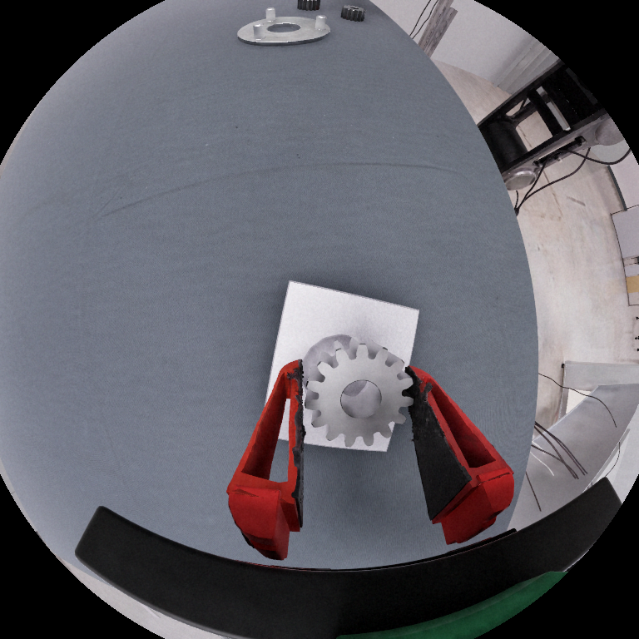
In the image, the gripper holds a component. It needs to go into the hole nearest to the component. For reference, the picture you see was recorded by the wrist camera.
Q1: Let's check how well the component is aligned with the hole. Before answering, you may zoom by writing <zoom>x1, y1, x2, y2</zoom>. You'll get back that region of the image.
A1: <zoom>270, 300, 430, 460</zoom>
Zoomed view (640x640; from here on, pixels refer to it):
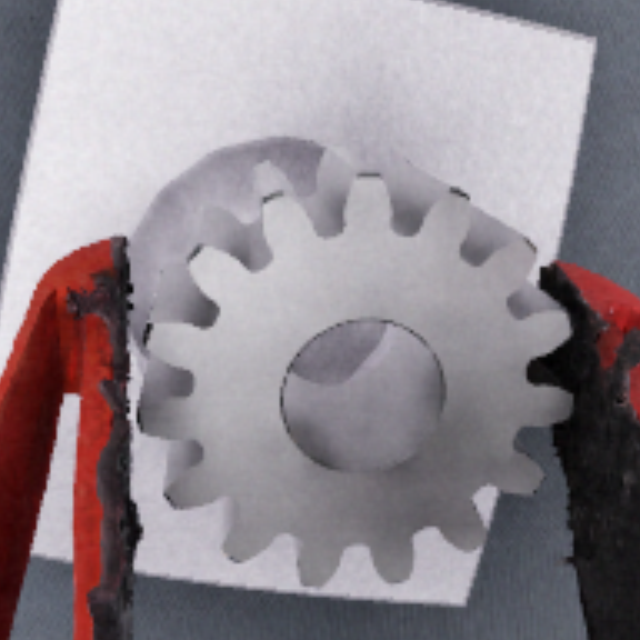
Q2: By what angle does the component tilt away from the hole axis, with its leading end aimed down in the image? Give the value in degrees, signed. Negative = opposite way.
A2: -3
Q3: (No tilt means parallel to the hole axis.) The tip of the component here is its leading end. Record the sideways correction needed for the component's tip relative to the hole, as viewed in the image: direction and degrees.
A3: Left, 6°
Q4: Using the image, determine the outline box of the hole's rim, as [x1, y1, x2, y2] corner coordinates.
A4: [120, 135, 429, 442]
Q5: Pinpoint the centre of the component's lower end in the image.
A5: [333, 324]
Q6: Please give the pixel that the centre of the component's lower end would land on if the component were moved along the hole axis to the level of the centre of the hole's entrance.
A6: [294, 287]
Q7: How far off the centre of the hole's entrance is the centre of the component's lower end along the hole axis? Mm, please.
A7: Unclear from nearly end-on: roughly 17 to 32 mm. A look from the side would settle it.
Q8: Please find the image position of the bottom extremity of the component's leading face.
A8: [327, 487]
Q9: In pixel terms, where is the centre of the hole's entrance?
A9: [279, 294]
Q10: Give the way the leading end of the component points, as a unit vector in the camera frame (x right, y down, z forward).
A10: [0.02, -0.02, 1.00]
